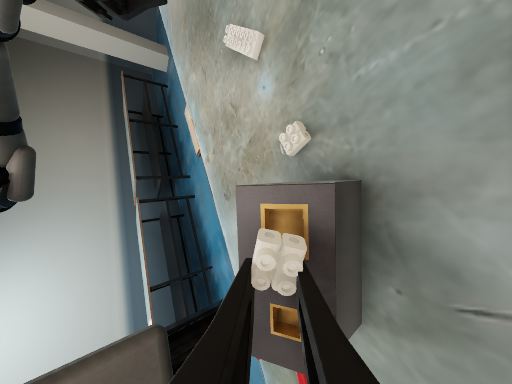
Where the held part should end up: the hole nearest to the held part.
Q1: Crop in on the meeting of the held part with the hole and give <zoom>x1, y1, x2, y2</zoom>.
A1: <zoom>220, 160, 350, 290</zoom>
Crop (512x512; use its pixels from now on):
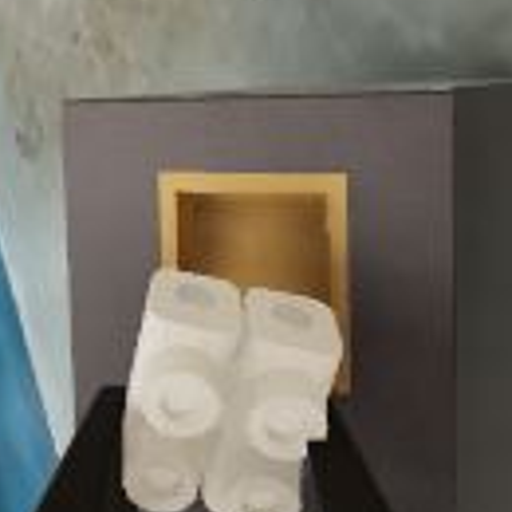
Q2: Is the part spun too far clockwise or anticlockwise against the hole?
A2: clockwise
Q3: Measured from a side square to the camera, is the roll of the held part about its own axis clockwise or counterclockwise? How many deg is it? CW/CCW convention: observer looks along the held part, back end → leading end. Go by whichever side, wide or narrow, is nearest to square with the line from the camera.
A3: 14 degrees clockwise
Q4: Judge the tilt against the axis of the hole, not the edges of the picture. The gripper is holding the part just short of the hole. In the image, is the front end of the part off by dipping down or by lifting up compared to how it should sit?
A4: up
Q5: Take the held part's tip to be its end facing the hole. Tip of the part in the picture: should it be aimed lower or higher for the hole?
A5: lower
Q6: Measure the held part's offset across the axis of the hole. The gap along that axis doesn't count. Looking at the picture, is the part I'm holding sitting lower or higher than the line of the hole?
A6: lower
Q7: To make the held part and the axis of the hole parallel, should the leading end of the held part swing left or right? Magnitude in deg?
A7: 15 degrees right
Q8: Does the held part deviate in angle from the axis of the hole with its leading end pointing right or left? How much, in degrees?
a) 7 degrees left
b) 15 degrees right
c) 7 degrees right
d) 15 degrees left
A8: d
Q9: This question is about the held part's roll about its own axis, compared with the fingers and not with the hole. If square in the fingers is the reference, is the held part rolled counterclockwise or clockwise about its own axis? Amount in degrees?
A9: 15 degrees clockwise
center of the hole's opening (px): (250, 278)
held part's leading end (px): (219, 366)
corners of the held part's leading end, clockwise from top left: (156, 265), (328, 302), (278, 458), (121, 424)
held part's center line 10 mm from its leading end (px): (221, 425)
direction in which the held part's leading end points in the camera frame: [0.09, -0.31, 0.94]
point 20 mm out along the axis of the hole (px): (214, 325)
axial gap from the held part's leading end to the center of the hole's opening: 16 mm
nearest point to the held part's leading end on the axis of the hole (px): (222, 314)
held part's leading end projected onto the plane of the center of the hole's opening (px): (248, 322)
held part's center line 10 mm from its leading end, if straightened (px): (196, 402)
